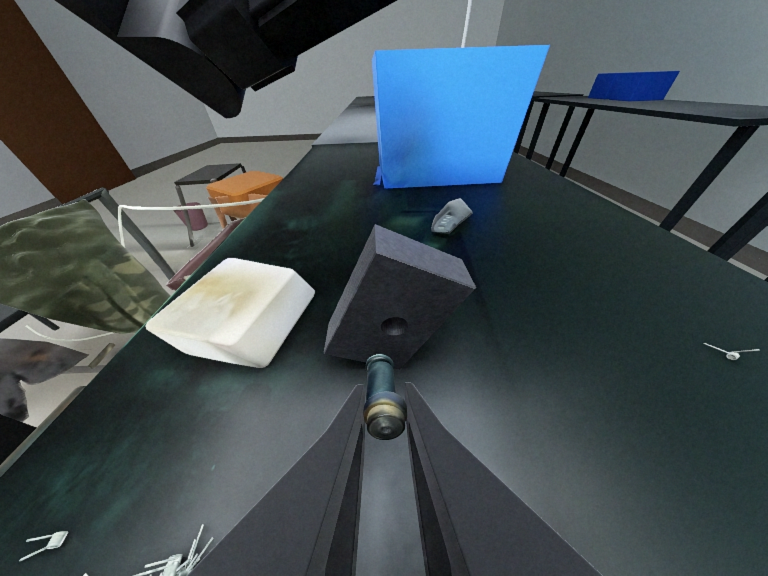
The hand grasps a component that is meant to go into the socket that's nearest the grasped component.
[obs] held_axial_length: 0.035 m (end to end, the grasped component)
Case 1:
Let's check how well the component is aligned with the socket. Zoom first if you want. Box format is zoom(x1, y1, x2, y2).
zoom(260, 300, 470, 510)
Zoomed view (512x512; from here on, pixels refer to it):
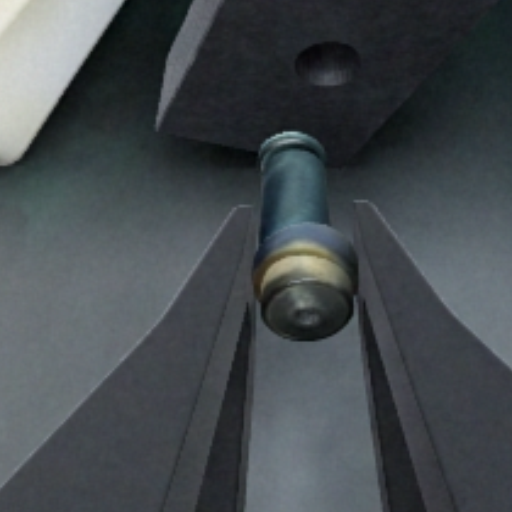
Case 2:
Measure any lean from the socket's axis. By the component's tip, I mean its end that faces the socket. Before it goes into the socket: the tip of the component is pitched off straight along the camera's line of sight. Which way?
Away from the lens
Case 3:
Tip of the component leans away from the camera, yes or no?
Yes
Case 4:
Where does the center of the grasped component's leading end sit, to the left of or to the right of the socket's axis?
left
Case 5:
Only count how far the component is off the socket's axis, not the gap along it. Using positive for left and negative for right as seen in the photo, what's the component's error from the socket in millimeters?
+9.5 mm
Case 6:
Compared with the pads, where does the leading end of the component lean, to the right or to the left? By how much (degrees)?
1° left
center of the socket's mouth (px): (328, 64)
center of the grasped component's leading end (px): (291, 157)
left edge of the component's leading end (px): (257, 160)
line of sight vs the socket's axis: 51°
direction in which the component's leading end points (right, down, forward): [-0.04, -0.42, 0.91]
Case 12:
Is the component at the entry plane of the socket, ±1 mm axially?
no
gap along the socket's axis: 22.2 mm
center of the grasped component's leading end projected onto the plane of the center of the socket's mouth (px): (288, 73)
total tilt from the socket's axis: 16°
